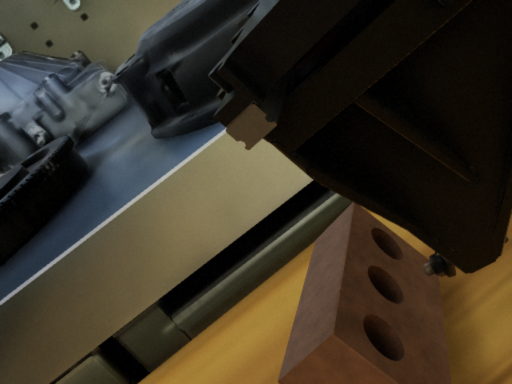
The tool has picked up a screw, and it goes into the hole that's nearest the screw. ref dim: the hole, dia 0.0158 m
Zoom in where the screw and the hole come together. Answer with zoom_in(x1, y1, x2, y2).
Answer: zoom_in(272, 144, 512, 384)
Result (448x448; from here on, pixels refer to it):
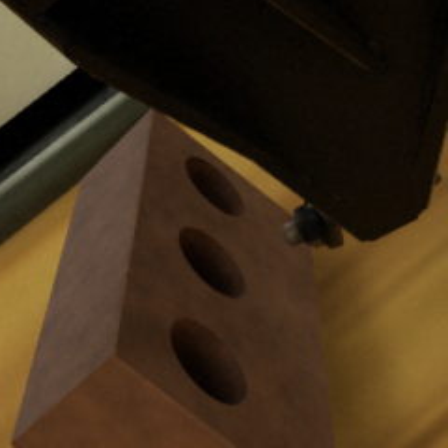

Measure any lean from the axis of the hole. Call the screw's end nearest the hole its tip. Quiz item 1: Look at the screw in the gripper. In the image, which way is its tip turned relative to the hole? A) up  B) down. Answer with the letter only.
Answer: A

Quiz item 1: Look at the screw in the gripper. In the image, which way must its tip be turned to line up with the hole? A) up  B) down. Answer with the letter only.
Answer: B
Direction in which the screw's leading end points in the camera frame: [-0.72, 0.46, 0.51]
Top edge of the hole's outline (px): [182, 228]
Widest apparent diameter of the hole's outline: 91 px
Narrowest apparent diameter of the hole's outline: 38 px
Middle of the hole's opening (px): [212, 261]
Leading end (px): [287, 236]
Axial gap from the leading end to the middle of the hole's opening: 14.2 mm
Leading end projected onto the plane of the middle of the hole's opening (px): [231, 283]
